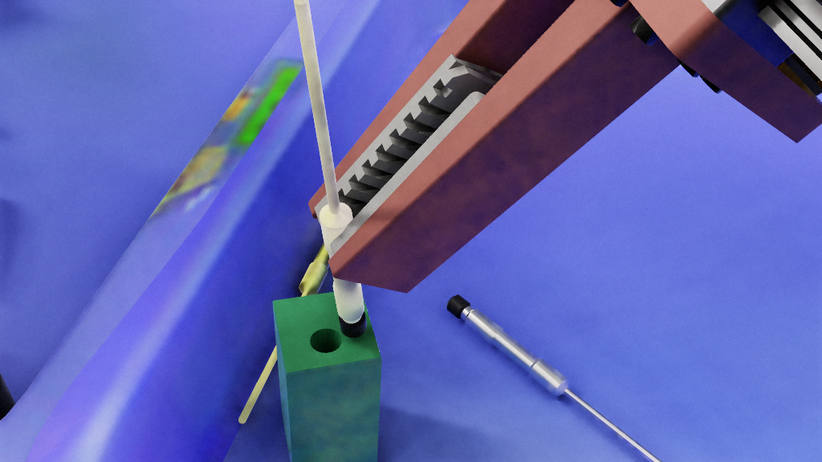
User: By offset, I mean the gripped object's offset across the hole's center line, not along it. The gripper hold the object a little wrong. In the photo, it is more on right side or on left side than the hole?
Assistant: Right side

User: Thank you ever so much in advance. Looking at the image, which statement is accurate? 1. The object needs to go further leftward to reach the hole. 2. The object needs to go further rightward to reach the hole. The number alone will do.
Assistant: 1

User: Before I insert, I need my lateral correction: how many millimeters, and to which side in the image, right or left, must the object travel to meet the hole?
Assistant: 6.2 mm, left

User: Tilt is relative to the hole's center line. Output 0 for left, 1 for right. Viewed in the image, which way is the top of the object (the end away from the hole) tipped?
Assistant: 0

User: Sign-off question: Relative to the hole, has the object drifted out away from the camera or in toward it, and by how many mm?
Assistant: Out away from the camera, 2.6 mm

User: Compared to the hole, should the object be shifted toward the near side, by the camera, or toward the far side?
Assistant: Toward the near side, 2.6 mm.

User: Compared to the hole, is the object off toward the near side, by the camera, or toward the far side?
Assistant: Toward the far side, 2.6 mm.

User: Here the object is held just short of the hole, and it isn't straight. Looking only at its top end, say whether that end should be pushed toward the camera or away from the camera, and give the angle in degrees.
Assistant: Away from the camera, 12°
